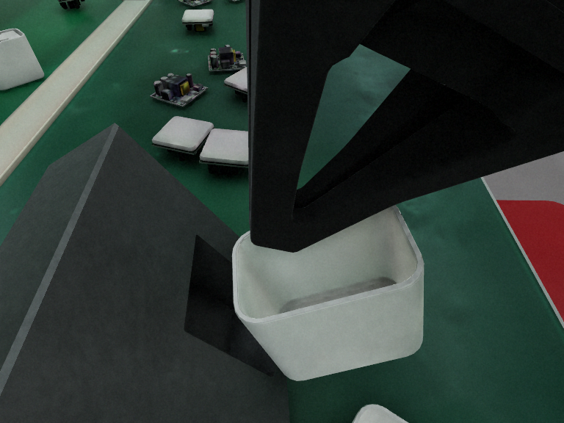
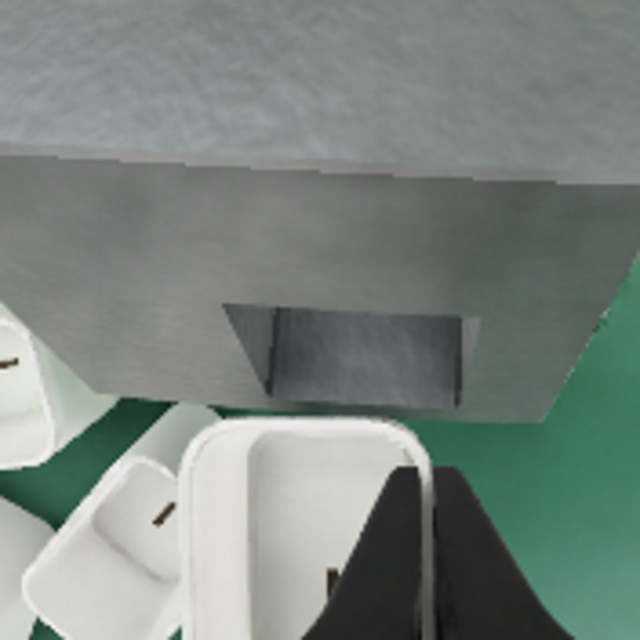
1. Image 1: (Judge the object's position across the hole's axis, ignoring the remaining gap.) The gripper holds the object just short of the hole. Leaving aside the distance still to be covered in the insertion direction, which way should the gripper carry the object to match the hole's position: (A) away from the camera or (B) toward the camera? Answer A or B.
A
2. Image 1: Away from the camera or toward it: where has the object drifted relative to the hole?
Toward it
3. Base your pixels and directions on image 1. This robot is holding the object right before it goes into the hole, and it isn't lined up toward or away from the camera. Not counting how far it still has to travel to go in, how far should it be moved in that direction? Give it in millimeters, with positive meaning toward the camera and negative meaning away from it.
-2.8 mm
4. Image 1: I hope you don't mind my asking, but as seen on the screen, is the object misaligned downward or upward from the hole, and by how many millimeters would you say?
Downward, 3.7 mm
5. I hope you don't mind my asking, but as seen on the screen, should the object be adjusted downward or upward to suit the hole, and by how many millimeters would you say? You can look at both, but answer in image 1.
Upward, 3.7 mm
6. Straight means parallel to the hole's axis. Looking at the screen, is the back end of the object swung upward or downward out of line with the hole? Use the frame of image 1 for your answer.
downward
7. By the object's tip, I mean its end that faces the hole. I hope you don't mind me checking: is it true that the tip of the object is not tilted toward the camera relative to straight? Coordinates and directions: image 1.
No
